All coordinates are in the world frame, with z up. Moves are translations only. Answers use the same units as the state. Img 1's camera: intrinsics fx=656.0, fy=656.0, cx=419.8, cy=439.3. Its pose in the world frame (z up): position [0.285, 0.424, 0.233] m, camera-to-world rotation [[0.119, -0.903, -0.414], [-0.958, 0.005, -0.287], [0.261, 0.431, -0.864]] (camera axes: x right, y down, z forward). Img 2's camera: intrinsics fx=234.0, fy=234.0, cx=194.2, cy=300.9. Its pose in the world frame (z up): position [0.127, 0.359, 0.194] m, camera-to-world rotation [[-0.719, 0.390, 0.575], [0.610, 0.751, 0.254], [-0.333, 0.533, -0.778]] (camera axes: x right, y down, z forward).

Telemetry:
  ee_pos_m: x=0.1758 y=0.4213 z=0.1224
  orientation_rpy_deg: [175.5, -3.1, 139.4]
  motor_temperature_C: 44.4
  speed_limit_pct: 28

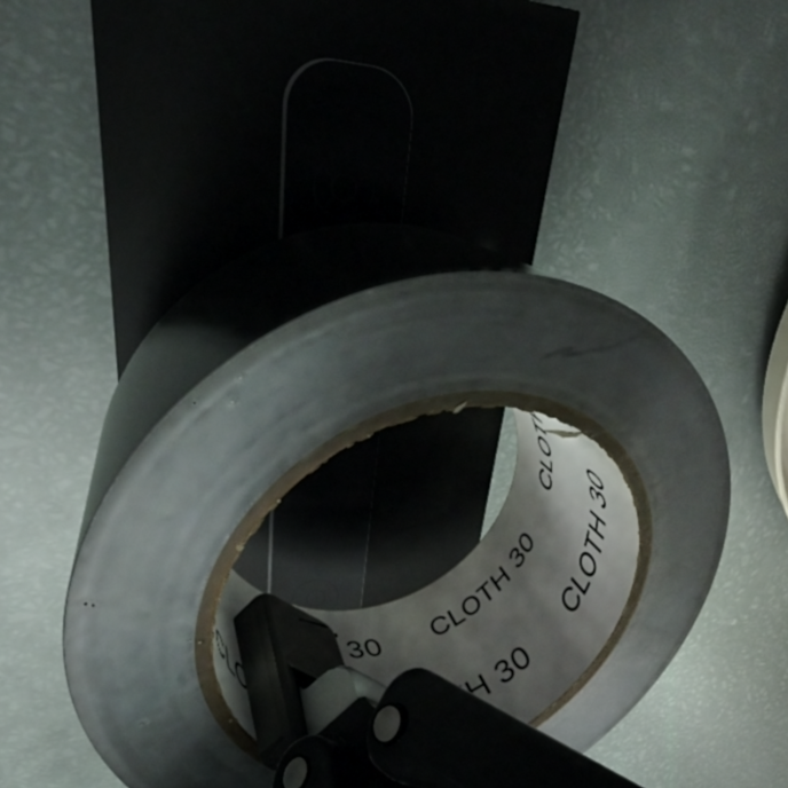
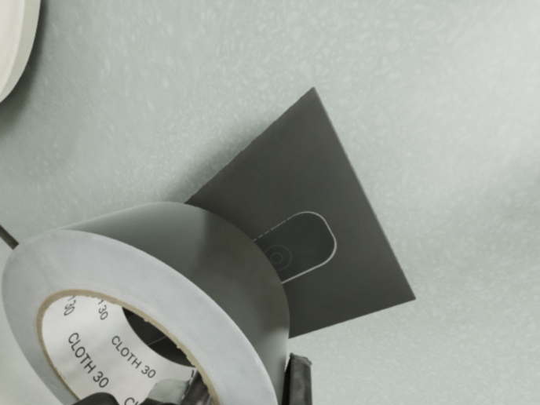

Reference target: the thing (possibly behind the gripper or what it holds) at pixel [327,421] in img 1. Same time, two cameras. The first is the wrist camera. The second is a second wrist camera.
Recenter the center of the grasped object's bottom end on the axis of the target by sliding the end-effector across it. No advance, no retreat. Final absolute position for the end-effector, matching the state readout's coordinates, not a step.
x=0.1794 y=0.4282 z=0.1224
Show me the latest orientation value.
[175.5, -3.1, 139.4]
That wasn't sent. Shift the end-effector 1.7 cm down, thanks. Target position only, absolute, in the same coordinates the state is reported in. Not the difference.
x=0.1758 y=0.4213 z=0.1054
